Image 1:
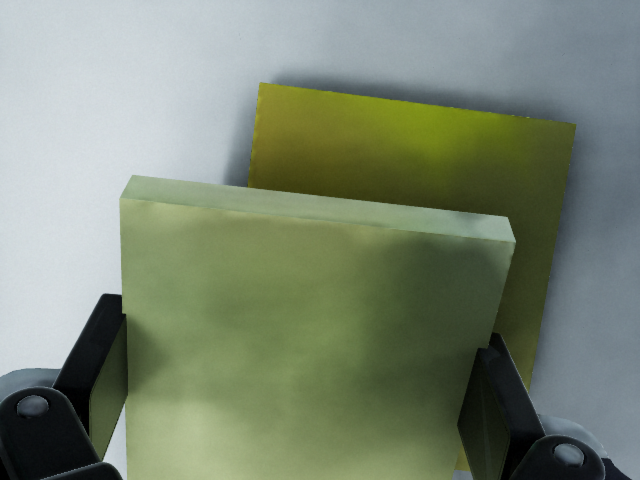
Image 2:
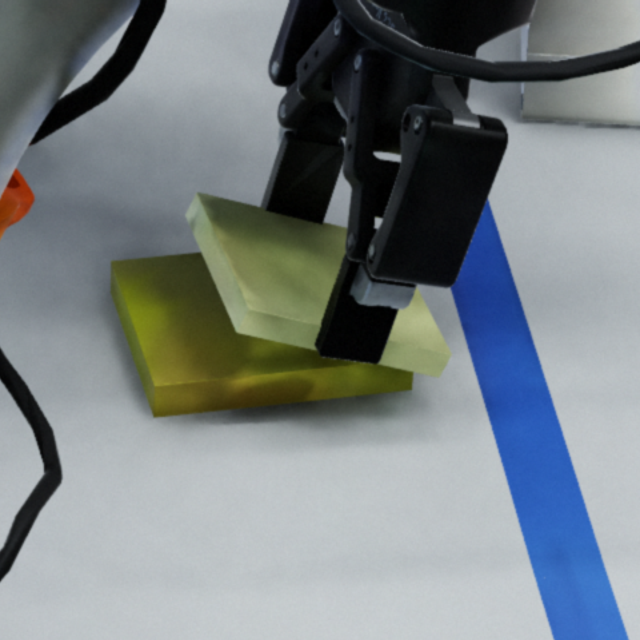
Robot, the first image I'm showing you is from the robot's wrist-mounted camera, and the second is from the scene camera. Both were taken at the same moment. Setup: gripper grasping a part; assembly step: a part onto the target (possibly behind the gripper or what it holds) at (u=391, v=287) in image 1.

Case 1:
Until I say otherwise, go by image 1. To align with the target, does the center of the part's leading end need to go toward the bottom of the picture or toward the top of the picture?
Up

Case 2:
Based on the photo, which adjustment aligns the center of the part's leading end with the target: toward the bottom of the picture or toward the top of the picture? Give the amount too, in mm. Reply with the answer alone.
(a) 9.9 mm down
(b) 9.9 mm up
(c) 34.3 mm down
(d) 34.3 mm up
b

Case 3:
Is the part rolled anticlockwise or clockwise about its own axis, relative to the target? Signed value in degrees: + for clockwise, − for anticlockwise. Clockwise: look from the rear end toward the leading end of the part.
0

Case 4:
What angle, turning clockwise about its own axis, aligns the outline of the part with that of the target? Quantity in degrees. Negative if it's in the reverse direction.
0

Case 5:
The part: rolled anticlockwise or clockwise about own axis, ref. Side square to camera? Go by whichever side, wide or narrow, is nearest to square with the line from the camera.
Clockwise

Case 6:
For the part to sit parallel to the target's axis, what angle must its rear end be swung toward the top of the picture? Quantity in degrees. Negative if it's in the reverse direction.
+21

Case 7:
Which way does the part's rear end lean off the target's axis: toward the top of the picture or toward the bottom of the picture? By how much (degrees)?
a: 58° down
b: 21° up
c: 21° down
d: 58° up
c

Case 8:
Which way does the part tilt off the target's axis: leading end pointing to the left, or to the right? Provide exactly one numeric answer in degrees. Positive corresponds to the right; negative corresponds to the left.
0

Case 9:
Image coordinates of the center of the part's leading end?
(303, 345)

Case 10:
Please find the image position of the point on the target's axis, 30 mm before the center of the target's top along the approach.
(403, 317)

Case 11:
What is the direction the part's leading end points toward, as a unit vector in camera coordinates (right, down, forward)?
[0.01, -0.50, 0.87]

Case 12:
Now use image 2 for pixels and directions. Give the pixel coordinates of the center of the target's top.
(260, 308)

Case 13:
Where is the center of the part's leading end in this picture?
(310, 295)

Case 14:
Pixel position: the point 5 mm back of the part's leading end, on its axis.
(316, 283)

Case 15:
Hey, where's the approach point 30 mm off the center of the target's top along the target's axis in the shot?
(263, 235)

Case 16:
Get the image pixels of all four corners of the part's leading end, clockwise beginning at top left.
(184, 213), (379, 261), (440, 379), (236, 333)

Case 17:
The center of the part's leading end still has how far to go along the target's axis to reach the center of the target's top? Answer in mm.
16.9 mm

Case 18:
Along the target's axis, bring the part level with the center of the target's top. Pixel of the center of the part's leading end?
(308, 336)

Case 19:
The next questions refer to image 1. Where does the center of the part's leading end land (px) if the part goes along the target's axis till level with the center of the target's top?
(305, 325)
